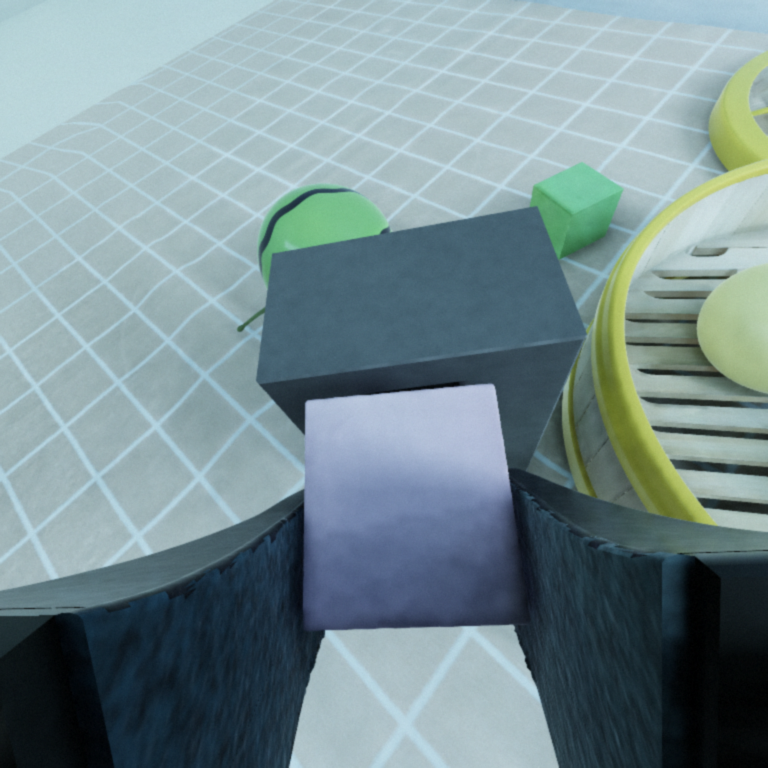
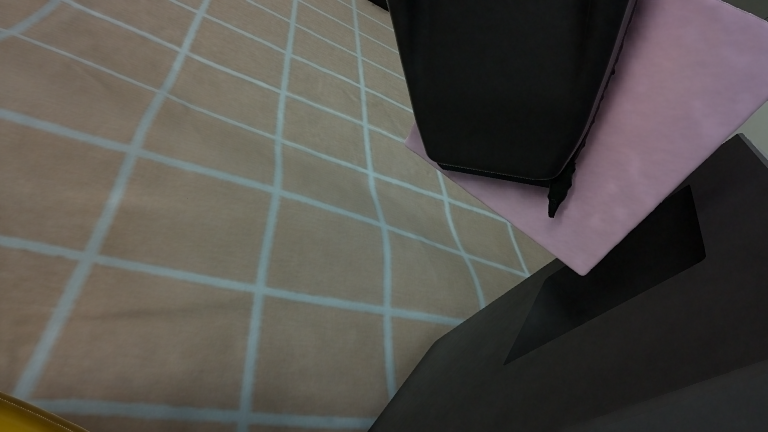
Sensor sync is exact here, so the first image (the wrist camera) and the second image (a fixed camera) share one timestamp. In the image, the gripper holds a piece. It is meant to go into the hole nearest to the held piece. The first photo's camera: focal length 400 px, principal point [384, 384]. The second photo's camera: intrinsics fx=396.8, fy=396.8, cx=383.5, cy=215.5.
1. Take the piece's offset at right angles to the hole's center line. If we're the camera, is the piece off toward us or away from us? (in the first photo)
toward us
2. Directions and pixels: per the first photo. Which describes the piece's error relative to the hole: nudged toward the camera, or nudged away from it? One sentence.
It's nudged toward the camera.
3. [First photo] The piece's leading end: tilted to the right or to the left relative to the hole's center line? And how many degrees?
1.0° right
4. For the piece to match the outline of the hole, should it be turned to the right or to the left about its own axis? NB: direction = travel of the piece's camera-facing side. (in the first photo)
Left
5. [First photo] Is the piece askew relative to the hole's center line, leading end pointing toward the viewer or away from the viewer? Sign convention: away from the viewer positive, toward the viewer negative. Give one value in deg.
-10.2
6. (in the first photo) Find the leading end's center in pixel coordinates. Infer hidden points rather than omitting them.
[405, 414]
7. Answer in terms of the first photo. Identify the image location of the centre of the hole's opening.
[405, 422]
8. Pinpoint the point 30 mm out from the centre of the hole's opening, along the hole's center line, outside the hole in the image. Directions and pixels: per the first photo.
[415, 528]
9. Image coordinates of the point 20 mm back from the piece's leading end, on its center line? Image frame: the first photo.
[411, 504]
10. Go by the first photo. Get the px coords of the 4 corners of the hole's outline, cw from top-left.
[324, 399], [470, 379], [468, 440], [359, 452]
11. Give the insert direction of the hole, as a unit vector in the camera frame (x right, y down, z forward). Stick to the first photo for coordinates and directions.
[-0.05, -0.86, 0.51]
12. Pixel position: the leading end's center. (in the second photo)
[681, 158]
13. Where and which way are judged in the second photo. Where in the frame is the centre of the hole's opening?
[598, 272]
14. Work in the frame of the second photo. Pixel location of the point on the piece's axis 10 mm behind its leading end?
[626, 124]
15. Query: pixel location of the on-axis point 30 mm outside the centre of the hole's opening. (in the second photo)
[493, 168]
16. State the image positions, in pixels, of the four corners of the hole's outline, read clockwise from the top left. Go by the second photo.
[544, 279], [689, 183], [707, 258], [502, 366]
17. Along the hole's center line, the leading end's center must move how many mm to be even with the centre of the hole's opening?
9.5 mm
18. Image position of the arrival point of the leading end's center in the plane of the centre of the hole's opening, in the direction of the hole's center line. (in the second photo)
[727, 199]
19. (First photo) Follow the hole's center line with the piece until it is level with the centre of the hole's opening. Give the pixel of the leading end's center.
[402, 379]
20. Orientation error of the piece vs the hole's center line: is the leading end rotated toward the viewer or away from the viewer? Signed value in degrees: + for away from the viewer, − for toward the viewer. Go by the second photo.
-4.5
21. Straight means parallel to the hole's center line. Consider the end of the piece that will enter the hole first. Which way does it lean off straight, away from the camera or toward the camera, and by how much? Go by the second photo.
Toward the camera, 4.5°
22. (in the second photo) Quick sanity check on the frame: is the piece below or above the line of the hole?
Above
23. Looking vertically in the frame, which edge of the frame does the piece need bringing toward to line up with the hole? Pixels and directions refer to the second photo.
The bottom edge
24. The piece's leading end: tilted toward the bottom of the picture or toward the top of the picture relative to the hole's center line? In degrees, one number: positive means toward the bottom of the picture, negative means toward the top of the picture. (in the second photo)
-9.3
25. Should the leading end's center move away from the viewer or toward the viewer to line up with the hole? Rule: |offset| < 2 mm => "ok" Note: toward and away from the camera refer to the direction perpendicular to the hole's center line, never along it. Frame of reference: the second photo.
Away
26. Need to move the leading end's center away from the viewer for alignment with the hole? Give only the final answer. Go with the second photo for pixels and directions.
Yes
